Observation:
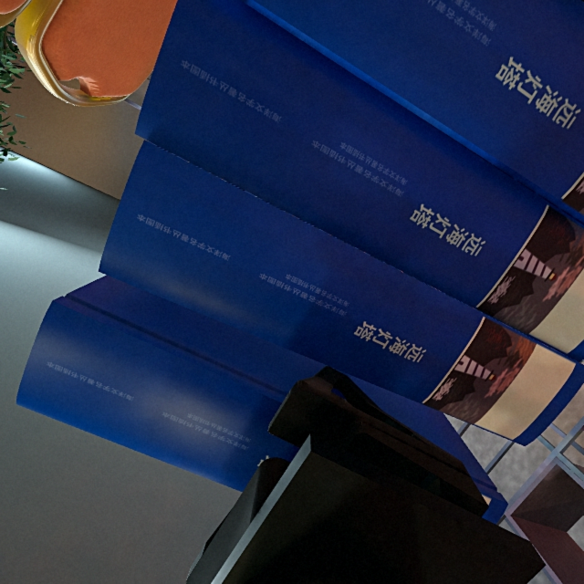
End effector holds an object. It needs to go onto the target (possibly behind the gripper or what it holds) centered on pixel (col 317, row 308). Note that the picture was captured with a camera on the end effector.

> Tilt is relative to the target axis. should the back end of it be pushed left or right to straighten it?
right
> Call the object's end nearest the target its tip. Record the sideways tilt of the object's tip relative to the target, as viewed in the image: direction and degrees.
Right, 2°
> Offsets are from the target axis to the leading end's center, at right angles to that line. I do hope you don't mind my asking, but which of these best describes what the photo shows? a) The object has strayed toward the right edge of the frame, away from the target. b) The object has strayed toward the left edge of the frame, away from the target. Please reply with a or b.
b
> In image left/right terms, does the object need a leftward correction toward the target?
No
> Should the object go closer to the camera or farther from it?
Farther
